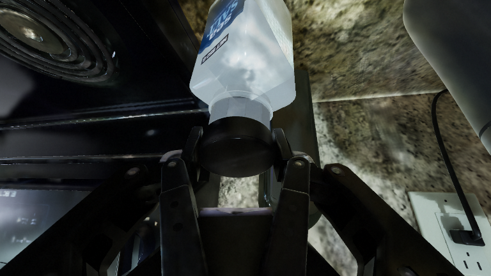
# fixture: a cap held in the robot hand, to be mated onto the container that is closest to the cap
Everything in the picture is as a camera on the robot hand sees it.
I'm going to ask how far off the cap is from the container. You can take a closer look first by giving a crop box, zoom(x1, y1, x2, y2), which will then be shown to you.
zoom(170, 70, 300, 200)
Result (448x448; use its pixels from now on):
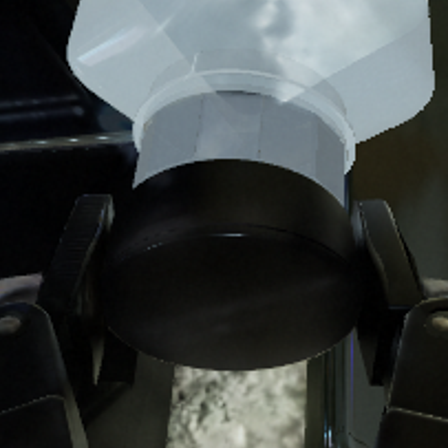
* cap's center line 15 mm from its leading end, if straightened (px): (227,306)

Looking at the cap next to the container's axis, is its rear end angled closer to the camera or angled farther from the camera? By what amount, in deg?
closer, 13°
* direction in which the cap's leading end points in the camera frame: [-0.01, -0.79, 0.62]
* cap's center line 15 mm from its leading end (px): (232,300)

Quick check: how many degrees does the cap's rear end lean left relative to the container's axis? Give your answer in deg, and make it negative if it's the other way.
-3
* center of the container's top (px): (238,214)
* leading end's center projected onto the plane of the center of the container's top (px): (236,214)
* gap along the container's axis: 8 mm
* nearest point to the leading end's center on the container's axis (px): (235,244)
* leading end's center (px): (233,244)
